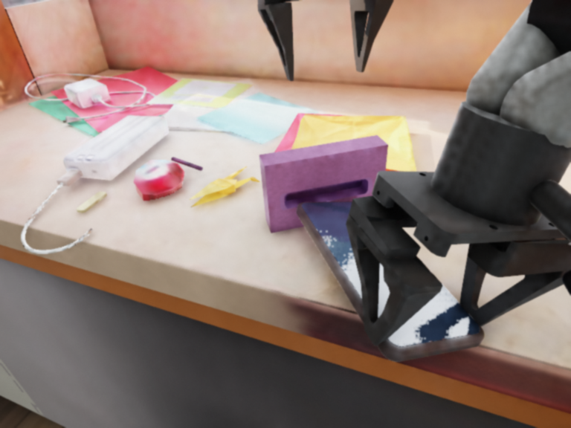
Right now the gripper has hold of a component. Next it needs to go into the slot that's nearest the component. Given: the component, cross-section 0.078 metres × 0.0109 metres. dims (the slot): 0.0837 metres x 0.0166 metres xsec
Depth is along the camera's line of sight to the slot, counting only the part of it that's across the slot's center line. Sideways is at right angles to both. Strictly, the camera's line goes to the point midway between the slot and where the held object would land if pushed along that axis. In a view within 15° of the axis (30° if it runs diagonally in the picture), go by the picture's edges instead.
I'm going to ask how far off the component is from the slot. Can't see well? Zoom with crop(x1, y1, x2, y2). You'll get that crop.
crop(240, 140, 470, 370)
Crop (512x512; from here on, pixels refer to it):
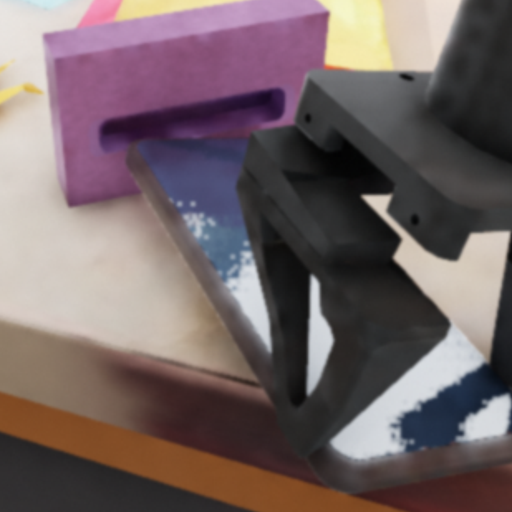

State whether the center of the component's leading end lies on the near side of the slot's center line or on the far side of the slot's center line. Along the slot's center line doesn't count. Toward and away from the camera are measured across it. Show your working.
Leading end at (203, 145), slot at (193, 120)
Gap along the axis ≈ 4.8 mm
Pushed straight in, it lands at (199, 139)
Its miss has a component of 19.3 px to the far side
Scale that way ≈ 1.84 px/mm
Offset = 19.3 / 1.84 = 10.5 mm
Final answer: far side

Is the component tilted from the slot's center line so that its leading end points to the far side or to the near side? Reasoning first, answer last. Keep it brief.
If it were straight, the component would be seen about 39° from end-on
It's seen about 42° from end-on
Its back end leans 42 - 39 = 3° to the far side, so its leading end points to the near side
Final answer: near side

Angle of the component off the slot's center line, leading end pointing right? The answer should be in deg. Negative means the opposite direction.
-3

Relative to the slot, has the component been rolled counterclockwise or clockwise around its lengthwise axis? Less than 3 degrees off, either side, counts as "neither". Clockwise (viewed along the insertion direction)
clockwise

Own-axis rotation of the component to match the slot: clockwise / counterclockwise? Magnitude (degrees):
14 degrees counterclockwise

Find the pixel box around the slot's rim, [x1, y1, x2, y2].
[97, 86, 286, 154]

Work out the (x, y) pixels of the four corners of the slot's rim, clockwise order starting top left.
(97, 121), (286, 86), (283, 118), (100, 154)

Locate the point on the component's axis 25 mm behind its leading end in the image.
(228, 177)

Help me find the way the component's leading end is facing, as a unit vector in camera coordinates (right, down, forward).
[-0.32, -0.55, 0.77]

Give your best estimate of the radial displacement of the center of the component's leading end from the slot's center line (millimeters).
10.8
